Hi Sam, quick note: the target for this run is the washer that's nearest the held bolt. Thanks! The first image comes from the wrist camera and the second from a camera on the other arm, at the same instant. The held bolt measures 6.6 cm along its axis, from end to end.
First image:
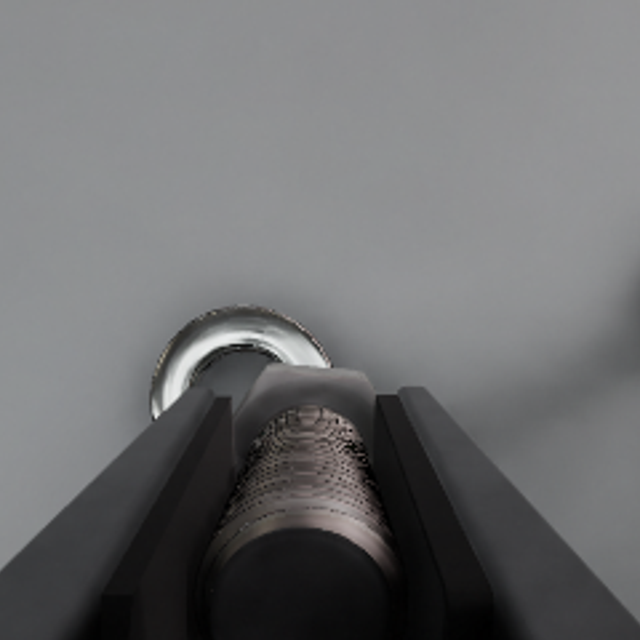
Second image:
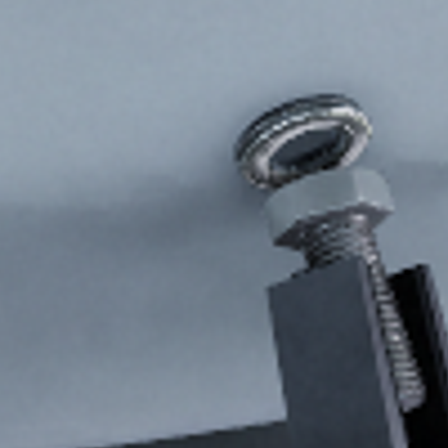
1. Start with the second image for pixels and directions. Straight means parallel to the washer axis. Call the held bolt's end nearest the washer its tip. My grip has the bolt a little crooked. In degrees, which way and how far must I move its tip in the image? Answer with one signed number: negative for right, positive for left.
7°
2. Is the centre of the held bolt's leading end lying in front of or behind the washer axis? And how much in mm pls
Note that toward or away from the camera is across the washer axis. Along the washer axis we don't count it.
15.4 mm behind
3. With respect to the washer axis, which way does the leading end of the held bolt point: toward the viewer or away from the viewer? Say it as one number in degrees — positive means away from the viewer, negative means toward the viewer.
-9
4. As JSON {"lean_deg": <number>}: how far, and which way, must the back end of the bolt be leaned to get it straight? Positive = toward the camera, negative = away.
{"lean_deg": 9}
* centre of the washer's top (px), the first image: [243, 401]
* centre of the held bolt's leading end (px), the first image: [309, 447]
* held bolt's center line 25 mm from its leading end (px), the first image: [308, 483]
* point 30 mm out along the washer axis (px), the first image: [204, 393]
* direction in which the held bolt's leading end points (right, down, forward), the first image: [-0.02, -0.24, 0.97]
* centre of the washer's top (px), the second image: [307, 152]
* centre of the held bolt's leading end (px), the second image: [321, 189]
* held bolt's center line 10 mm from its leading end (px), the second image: [331, 222]
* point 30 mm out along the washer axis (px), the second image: [350, 240]
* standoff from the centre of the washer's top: 3.8 mm
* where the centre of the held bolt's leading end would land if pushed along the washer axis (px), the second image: [316, 178]
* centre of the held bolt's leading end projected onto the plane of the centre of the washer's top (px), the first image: [311, 446]
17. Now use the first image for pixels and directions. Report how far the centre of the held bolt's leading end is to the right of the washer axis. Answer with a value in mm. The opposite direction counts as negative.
+13.0
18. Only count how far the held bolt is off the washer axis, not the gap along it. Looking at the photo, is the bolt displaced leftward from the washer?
No
